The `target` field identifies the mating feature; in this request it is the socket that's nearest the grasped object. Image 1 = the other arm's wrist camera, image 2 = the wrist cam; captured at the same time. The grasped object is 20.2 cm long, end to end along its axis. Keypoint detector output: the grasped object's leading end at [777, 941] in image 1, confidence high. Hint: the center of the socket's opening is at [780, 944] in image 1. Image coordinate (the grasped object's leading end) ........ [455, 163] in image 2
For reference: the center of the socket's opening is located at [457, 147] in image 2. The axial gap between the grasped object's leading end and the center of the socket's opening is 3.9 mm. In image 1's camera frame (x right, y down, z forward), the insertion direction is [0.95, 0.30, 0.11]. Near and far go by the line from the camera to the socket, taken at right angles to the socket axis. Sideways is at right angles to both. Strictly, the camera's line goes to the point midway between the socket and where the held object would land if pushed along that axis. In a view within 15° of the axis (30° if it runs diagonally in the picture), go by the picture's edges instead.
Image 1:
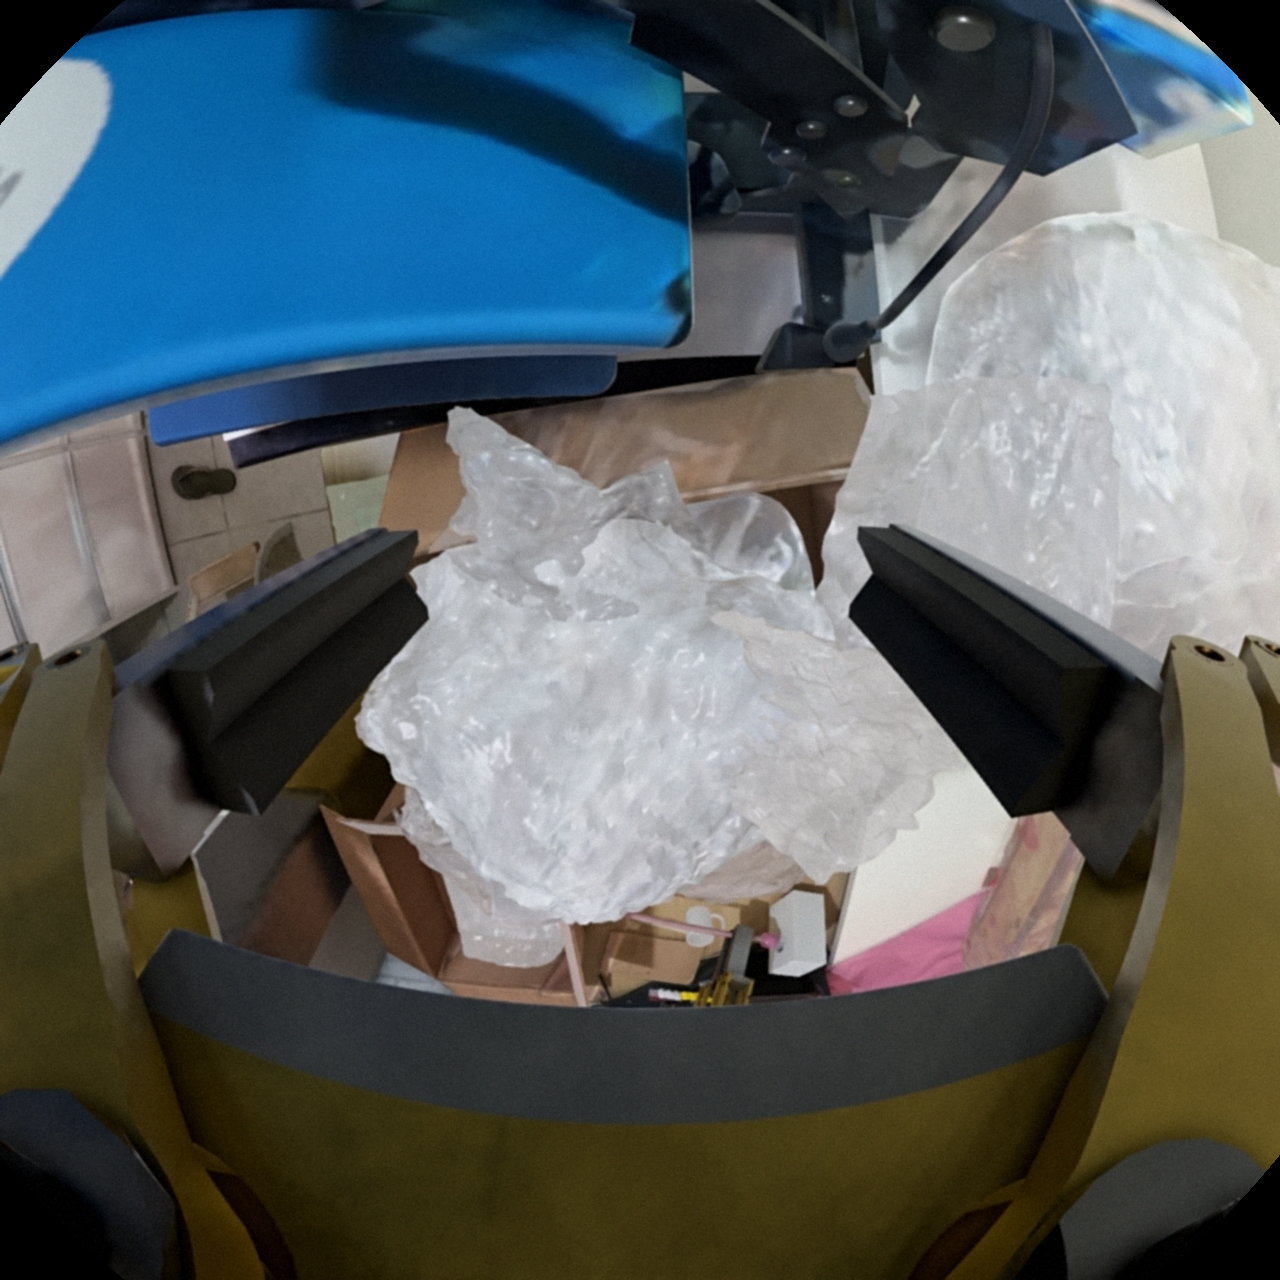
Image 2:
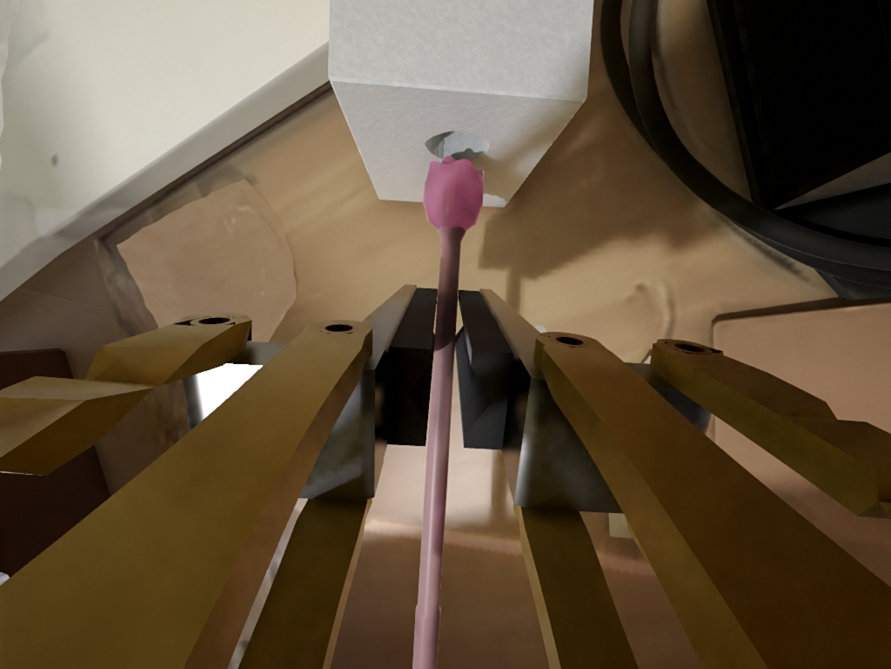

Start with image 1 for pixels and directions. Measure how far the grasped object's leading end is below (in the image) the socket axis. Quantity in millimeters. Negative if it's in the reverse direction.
-3
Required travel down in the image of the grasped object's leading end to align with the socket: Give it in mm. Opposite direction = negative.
3
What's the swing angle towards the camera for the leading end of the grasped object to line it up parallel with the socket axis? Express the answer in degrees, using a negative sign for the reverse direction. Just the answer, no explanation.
1
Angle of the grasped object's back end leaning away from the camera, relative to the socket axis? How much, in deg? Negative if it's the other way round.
-1
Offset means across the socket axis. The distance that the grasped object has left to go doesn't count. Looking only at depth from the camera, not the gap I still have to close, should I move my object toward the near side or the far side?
Toward the near side.
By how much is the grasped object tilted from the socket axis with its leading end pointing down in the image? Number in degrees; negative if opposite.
0
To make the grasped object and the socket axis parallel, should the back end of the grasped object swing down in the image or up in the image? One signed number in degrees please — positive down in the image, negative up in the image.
0
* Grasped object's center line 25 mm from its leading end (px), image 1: [759, 939]
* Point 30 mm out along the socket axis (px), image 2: [453, 240]
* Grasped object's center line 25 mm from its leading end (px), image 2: [451, 238]
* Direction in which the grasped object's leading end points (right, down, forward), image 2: [0.06, -1.00, -0.06]
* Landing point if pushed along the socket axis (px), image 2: [456, 151]
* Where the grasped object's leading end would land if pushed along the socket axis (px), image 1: [780, 942]
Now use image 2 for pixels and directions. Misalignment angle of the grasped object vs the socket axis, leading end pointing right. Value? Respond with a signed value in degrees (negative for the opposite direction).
1
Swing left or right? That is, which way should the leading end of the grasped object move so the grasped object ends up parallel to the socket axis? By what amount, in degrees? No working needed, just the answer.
1 degree left
